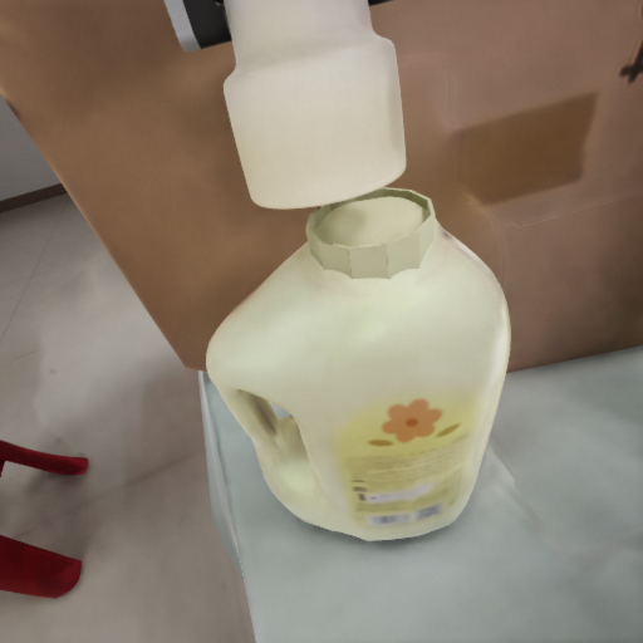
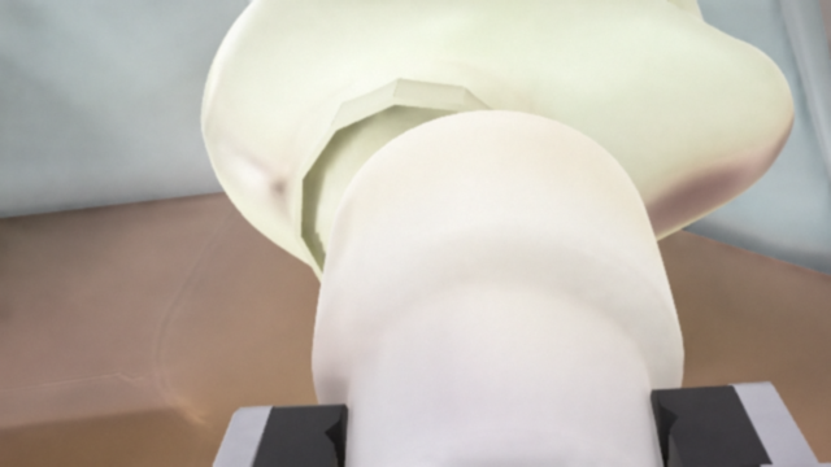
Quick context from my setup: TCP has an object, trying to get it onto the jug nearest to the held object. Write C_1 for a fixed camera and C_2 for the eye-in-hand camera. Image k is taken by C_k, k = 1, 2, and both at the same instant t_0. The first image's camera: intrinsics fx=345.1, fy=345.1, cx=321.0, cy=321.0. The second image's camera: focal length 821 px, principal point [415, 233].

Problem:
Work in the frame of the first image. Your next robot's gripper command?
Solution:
Tilt the object's tail end 6° nearer to the camera, pivoting on its leading end. Shift the object 14 mm to the right. Then guide it straight on.
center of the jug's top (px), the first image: [367, 214]
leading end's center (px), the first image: [327, 182]
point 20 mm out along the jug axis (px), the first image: [363, 162]
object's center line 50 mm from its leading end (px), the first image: [296, 6]
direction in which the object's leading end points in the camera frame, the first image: [0.19, 0.80, 0.57]
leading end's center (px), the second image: [487, 252]
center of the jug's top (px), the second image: [417, 220]
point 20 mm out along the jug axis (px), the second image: [410, 265]
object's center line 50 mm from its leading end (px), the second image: [499, 456]
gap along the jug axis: 16 mm
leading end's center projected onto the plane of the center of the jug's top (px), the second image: [486, 218]
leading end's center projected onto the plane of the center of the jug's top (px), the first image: [333, 220]
